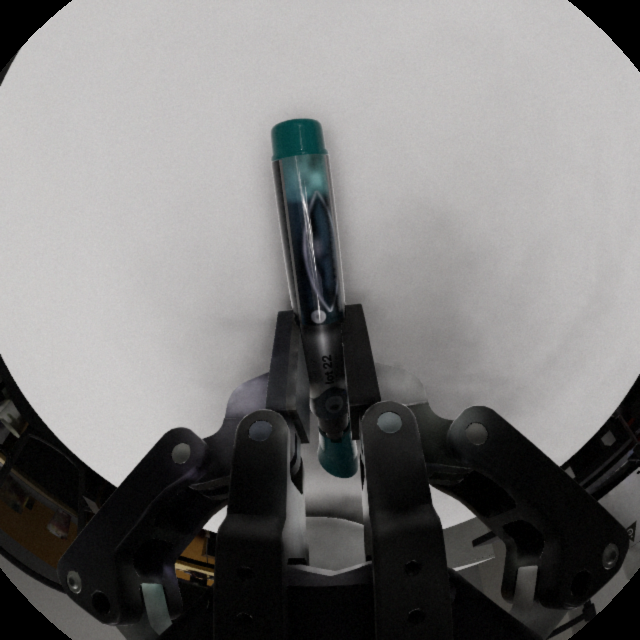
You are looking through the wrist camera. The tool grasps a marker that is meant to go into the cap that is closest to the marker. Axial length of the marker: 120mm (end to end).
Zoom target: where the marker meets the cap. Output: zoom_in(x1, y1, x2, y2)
zoom_in(280, 370, 400, 490)
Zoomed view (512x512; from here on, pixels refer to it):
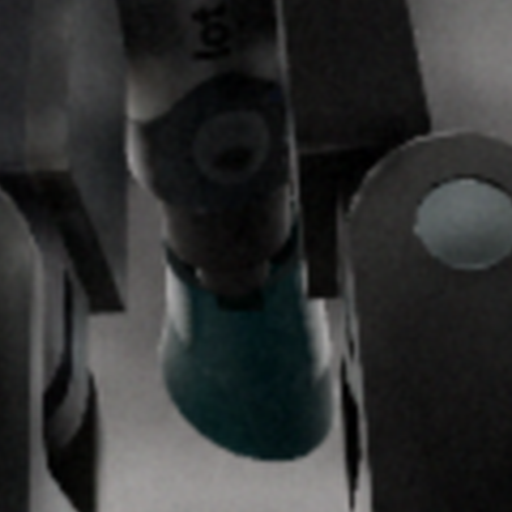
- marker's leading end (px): [245, 303]
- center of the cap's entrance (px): [236, 236]
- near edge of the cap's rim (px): [244, 285]
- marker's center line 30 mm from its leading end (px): [221, 97]
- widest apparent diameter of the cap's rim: 124 px
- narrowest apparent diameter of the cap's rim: 95 px
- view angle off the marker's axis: 37 degrees
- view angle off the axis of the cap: 38 degrees
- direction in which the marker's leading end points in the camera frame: [0.11, 0.88, 0.46]

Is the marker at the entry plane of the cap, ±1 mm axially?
yes
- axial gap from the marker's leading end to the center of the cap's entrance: 0.8 mm
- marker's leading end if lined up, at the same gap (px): [235, 232]
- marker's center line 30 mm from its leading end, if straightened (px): [214, 111]
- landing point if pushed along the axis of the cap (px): [246, 306]

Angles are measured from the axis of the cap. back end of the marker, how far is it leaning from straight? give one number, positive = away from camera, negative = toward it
+3°

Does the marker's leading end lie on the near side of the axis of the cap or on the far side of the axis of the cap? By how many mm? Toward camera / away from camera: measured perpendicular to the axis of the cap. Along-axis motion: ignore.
near side, 9.7 mm
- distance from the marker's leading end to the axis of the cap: 9.7 mm
